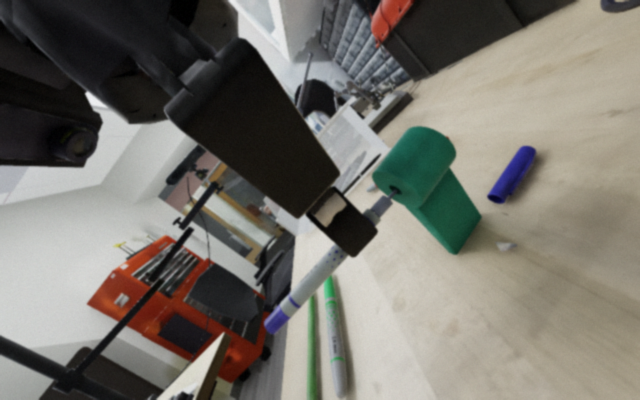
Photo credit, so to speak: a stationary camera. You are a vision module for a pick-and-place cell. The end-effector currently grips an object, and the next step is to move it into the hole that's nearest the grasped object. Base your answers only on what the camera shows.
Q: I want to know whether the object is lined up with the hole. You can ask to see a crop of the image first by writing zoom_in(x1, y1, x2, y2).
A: zoom_in(330, 160, 430, 260)
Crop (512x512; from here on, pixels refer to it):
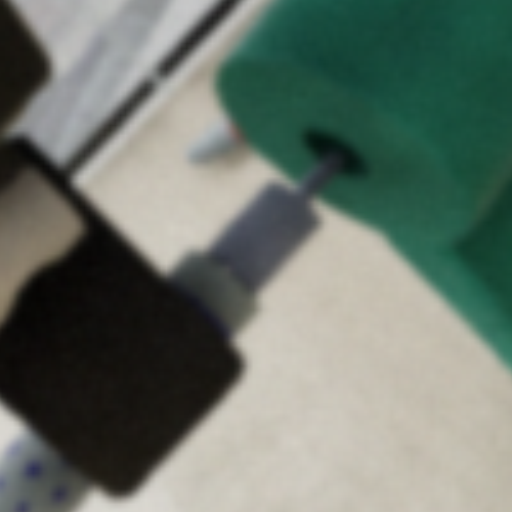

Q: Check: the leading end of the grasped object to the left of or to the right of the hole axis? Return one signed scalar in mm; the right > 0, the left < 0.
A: 0.5

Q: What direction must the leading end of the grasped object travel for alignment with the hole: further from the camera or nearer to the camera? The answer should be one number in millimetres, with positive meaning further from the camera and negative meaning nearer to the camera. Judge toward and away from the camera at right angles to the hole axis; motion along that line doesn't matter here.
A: 1.5

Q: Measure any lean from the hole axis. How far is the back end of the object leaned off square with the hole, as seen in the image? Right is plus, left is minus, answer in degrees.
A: -5°

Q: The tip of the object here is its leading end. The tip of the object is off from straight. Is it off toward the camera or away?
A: toward

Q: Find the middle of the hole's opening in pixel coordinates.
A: (334, 154)

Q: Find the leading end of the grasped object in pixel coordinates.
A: (341, 152)

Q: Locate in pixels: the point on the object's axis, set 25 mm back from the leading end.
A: (201, 304)

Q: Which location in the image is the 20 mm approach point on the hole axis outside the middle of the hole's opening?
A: (238, 281)

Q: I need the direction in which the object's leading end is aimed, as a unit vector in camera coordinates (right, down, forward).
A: [0.68, -0.73, 0.04]

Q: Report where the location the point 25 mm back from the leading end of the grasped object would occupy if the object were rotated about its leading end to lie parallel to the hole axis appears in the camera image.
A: (219, 315)

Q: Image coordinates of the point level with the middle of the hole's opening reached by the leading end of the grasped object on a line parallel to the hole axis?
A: (341, 152)

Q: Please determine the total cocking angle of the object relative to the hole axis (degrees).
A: 7
